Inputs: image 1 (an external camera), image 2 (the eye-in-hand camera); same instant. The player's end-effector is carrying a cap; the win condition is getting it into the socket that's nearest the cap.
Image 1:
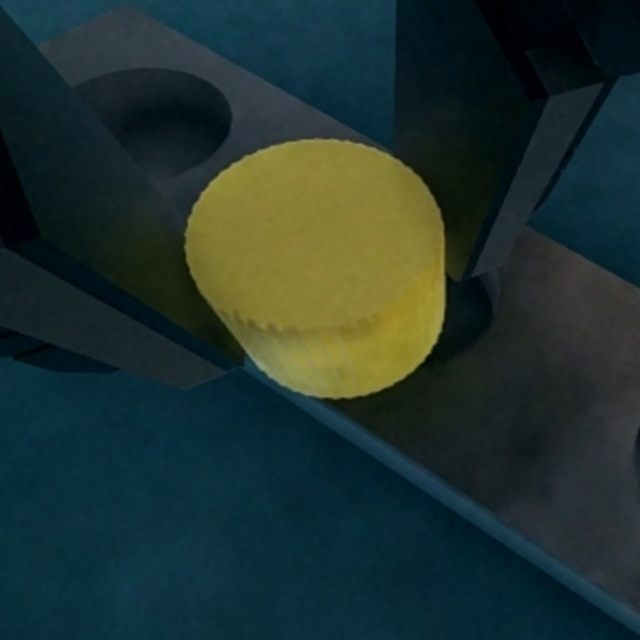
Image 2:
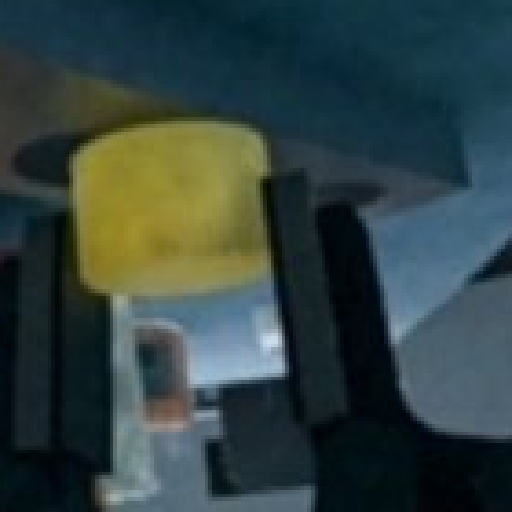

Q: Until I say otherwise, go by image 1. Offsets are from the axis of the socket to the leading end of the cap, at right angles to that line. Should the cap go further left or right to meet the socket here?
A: right
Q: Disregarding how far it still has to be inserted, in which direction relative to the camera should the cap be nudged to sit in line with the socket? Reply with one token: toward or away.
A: away
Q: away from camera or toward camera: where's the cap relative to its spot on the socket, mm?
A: toward camera, 3.9 mm
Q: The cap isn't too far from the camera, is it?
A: No, it isn't.
